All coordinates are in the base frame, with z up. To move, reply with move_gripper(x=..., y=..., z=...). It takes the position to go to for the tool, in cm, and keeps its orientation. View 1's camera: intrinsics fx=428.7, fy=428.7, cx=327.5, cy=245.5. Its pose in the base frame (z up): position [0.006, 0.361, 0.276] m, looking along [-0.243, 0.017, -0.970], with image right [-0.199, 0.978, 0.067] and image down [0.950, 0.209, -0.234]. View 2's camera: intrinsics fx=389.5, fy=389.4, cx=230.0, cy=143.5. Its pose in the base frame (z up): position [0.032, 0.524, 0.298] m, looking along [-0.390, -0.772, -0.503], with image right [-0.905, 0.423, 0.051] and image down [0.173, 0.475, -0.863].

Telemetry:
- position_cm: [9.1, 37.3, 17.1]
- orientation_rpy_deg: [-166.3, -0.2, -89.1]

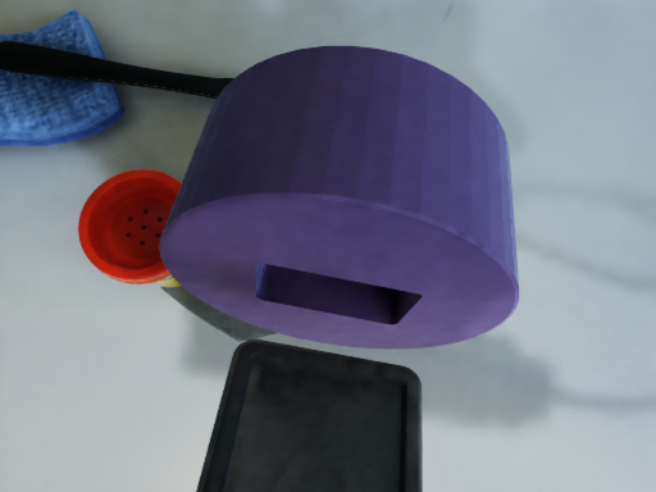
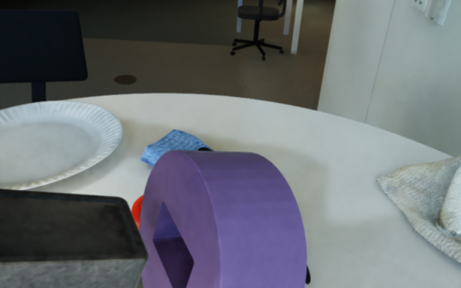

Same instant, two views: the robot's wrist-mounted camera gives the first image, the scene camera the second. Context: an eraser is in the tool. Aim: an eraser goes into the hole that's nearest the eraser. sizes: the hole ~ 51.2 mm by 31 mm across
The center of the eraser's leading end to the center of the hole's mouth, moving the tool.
move_gripper(x=6.8, y=37.2, z=16.0)
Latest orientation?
[-166.3, -0.2, -89.1]
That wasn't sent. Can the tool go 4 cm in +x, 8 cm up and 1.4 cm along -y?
move_gripper(x=13.1, y=35.9, z=25.1)
